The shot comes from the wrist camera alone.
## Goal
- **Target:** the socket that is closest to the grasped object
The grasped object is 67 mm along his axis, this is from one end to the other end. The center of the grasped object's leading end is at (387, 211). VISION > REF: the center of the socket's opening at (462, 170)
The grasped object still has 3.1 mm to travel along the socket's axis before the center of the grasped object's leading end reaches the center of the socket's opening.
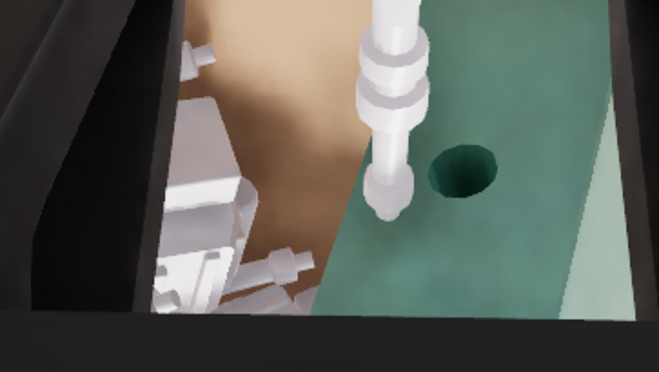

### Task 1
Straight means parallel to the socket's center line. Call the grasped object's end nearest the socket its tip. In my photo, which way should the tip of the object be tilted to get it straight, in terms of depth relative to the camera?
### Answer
Toward the camera
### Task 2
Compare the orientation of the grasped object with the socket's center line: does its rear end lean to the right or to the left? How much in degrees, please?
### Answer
12° right
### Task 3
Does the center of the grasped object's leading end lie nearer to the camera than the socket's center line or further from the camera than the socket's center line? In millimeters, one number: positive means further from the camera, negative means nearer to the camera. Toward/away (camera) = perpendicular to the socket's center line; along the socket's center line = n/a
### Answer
-5.1
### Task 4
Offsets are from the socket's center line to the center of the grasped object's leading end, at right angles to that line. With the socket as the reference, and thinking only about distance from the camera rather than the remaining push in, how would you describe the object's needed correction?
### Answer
Further from the camera
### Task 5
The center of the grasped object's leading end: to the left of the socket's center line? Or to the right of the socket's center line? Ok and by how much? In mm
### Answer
7.7 mm left
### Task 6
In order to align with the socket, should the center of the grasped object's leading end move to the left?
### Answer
No
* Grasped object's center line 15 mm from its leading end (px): (392, 101)
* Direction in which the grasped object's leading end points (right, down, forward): [-0.03, 0.74, 0.67]
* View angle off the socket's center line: 44°
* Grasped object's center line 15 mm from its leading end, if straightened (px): (351, 96)
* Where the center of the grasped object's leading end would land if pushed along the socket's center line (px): (394, 233)
